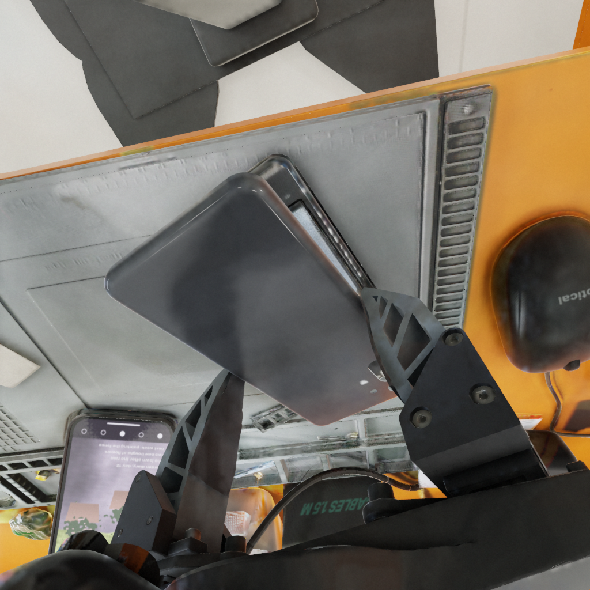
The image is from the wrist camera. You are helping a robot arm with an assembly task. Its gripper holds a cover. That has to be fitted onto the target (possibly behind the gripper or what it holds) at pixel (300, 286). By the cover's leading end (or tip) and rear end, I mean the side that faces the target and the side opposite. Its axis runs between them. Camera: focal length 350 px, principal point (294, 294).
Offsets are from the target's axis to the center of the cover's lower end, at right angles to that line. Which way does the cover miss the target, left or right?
left

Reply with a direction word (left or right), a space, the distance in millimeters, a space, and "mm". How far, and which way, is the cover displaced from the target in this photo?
left 2.7 mm

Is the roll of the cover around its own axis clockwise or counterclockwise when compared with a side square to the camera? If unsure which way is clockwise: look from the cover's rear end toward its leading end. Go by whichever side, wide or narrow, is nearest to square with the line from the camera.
Counterclockwise

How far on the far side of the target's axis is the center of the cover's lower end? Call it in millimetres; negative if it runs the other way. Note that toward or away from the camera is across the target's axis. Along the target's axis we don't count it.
7.4

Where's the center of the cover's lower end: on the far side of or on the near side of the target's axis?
Far side

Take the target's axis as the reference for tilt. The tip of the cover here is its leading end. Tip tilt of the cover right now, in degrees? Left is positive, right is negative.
+5°

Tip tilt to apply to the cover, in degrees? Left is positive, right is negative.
-5°

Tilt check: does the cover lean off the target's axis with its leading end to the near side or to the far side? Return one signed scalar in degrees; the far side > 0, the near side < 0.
-9

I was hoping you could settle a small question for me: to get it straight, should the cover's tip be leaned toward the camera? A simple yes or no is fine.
No

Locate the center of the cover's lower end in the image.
(296, 337)

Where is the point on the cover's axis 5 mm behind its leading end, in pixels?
(297, 345)

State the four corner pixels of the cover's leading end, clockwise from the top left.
(96, 277), (251, 159), (424, 375), (317, 420)

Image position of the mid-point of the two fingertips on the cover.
(298, 333)

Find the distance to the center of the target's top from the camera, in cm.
19.7 cm

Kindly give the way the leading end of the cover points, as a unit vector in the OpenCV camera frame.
[-0.11, -0.69, 0.72]

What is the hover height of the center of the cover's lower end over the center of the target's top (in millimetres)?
34.3

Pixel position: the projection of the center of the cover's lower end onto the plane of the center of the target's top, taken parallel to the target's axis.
(295, 297)

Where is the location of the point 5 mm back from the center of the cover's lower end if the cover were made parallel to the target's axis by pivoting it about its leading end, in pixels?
(296, 344)

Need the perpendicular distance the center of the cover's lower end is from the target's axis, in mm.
7.9
